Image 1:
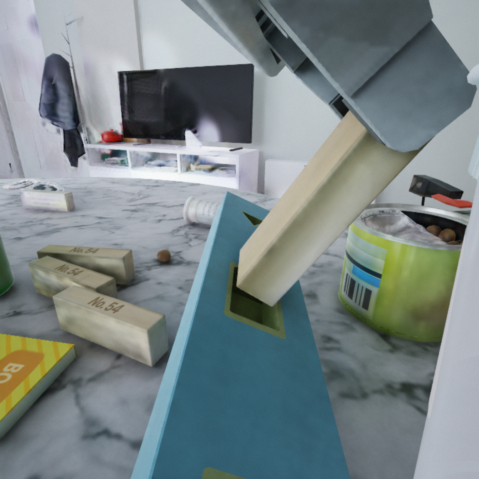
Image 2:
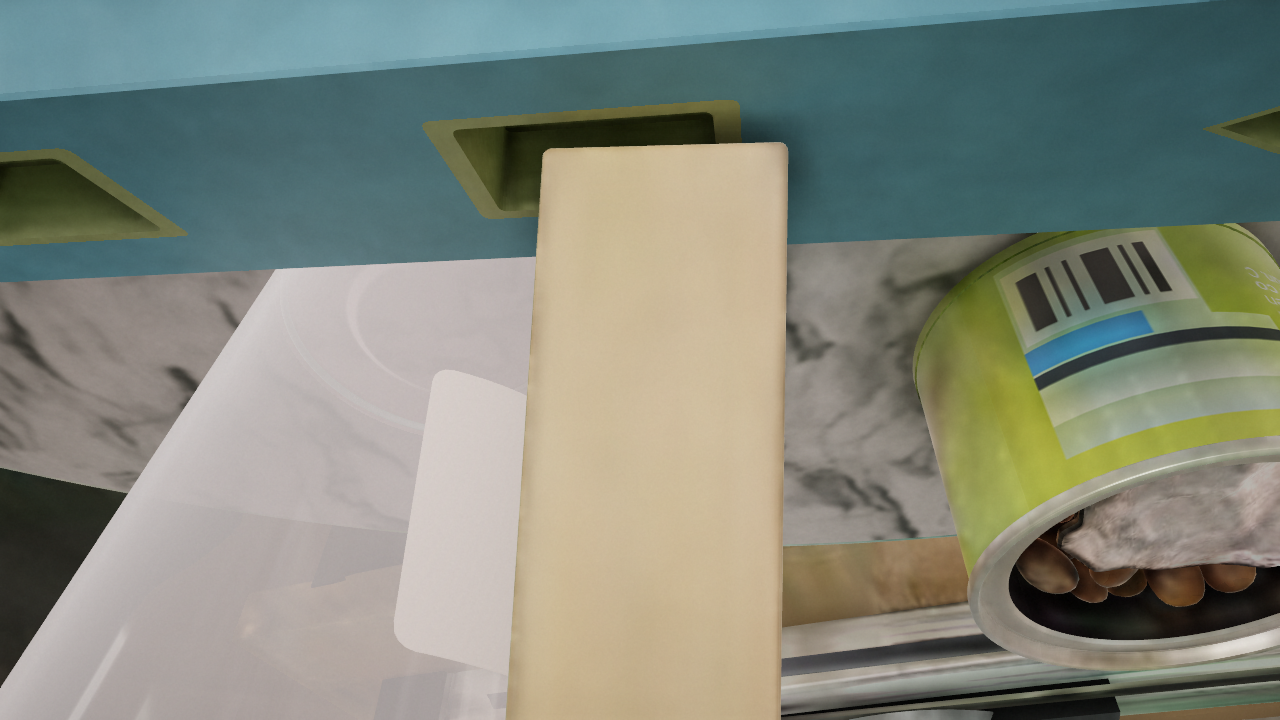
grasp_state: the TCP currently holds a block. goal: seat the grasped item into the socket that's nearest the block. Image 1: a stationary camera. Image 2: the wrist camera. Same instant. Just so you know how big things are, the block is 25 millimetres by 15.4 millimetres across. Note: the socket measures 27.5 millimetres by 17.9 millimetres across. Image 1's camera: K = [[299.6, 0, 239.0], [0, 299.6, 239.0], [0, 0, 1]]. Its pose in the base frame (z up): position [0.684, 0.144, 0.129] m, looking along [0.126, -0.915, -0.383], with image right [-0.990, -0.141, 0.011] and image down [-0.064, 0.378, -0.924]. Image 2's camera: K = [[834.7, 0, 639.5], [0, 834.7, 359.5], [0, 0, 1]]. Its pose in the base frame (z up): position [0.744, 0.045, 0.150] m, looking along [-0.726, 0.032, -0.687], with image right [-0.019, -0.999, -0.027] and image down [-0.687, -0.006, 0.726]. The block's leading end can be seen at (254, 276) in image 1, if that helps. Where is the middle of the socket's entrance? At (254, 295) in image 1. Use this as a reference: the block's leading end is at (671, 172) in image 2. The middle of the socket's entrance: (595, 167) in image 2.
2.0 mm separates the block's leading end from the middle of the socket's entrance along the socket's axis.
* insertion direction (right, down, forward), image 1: [-0.43, 0.81, 0.40]
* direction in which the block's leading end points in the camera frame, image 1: [-0.55, 0.72, 0.42]
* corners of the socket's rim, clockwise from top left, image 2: (449, 130), (712, 111), (721, 199), (500, 211)
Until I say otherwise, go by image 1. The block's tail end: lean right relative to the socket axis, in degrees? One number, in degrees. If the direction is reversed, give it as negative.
9
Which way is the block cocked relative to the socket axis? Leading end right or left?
left
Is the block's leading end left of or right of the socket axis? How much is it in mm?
left, 4 mm
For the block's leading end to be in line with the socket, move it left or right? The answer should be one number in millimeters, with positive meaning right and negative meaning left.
4
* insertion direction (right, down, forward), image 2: [0.02, -0.95, 0.31]
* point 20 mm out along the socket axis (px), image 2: (588, 334)
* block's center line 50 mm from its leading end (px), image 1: (347, 168)
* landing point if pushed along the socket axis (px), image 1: (252, 280)
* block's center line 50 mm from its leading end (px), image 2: (652, 650)
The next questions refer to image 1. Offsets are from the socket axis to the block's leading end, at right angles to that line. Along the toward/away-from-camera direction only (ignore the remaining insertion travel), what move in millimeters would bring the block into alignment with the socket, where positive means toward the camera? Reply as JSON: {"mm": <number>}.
{"mm": 8}
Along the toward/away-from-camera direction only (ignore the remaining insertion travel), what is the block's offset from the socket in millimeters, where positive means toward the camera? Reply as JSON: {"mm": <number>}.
{"mm": -8}
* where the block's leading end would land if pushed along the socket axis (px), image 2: (671, 156)
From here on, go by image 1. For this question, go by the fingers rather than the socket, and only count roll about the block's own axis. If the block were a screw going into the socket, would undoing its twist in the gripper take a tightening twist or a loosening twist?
It would take a tightening twist of 9 degrees.
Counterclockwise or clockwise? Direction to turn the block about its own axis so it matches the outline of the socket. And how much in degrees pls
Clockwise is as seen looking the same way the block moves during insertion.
clockwise, 1°
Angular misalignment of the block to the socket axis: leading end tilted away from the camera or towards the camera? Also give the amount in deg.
0°
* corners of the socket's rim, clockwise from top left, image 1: (234, 266), (274, 283), (280, 331), (229, 311)
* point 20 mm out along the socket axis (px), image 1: (282, 251)
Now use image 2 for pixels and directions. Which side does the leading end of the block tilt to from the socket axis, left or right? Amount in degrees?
right, 1°
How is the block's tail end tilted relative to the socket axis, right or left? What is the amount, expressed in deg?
left, 1°
